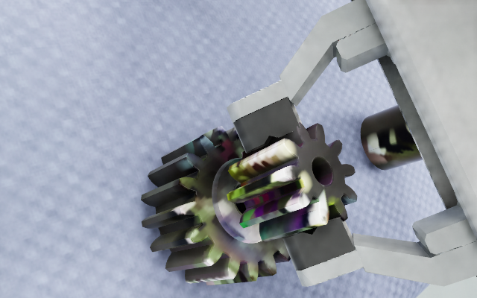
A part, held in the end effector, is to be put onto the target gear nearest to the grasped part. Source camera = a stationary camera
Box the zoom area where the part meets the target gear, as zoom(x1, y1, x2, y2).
zoom(150, 98, 350, 298)
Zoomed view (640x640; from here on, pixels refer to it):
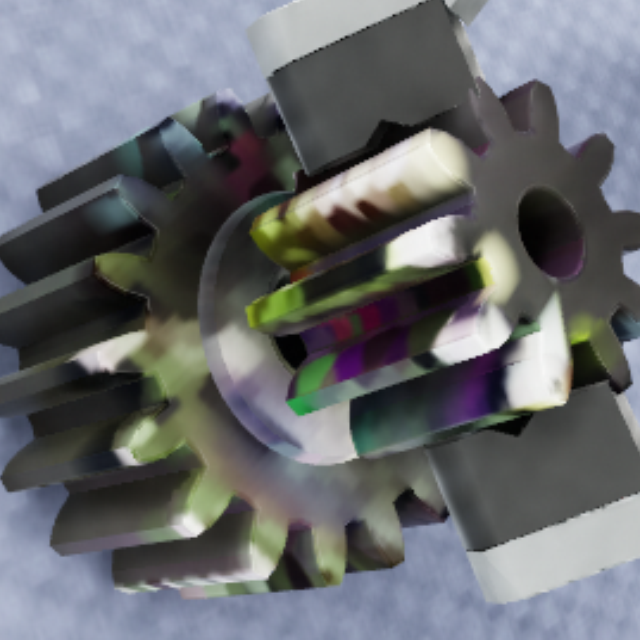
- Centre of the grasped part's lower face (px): (363, 308)
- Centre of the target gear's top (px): (323, 320)
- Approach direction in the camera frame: [-0.61, 0.27, 0.74]
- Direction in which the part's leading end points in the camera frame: [-0.61, 0.33, 0.72]
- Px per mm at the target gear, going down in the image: 10.2
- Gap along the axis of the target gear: 3 mm
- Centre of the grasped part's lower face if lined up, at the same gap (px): (344, 314)
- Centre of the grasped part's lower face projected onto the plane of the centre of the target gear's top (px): (342, 314)
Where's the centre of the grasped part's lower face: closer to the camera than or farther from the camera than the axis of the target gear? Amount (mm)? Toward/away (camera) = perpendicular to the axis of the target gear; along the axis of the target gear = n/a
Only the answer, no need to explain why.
Farther, 3 mm
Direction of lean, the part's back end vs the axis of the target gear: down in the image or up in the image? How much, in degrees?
Up, 3 degrees
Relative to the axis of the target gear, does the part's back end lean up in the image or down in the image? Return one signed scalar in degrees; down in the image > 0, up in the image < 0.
-3
